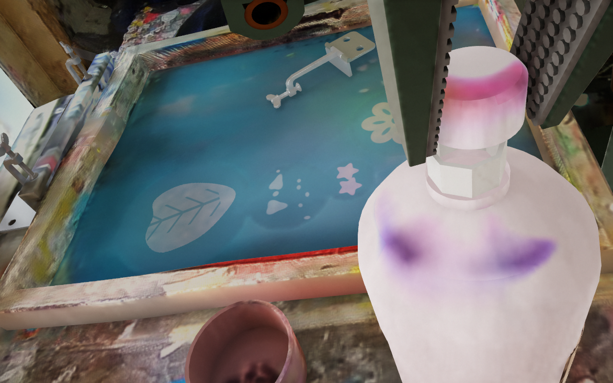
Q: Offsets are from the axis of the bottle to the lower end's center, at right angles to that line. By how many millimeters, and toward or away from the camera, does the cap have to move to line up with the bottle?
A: 6 mm toward the camera.

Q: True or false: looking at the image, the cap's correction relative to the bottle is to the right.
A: False

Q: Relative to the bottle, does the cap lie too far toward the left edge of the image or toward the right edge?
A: It lies too far toward the right edge.

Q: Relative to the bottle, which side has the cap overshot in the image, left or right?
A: Right
